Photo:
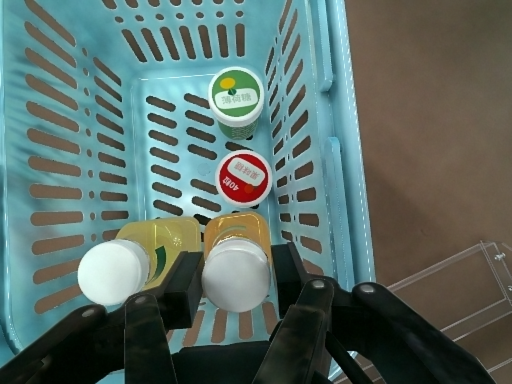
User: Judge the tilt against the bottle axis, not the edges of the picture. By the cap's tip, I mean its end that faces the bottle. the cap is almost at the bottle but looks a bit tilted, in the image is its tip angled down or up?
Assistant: its tip is angled up.
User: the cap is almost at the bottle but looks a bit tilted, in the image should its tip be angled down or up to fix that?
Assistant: its tip should be angled down.
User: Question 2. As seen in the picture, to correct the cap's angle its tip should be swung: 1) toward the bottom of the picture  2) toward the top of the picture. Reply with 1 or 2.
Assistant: 1
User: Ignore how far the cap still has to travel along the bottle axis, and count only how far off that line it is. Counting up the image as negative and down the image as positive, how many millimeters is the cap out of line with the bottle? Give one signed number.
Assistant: +2 mm
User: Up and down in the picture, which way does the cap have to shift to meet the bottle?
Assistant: Up
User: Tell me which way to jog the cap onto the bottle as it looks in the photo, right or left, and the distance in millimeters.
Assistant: Left, 1 millimeter
